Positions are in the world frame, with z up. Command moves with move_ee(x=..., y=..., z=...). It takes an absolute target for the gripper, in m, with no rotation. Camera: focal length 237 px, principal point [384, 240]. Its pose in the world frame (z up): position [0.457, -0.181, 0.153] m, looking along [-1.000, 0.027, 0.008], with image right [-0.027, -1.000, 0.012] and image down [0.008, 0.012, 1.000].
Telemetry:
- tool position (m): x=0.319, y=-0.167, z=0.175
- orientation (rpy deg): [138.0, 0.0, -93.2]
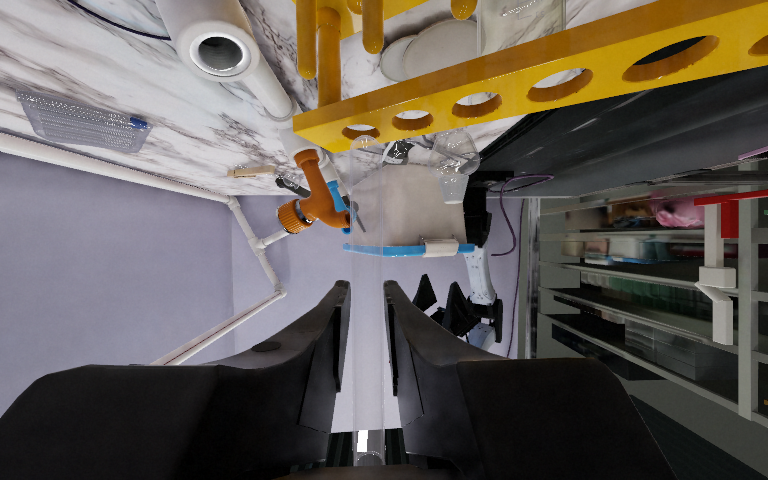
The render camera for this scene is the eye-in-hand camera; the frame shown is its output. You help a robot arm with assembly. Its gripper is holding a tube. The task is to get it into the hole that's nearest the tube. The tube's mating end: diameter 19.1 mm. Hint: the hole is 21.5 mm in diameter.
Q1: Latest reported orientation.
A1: [138.0, 0.0, -93.2]
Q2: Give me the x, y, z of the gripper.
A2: x=0.319, y=-0.167, z=0.175
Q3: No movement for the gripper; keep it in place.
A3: move_ee(x=0.319, y=-0.167, z=0.175)
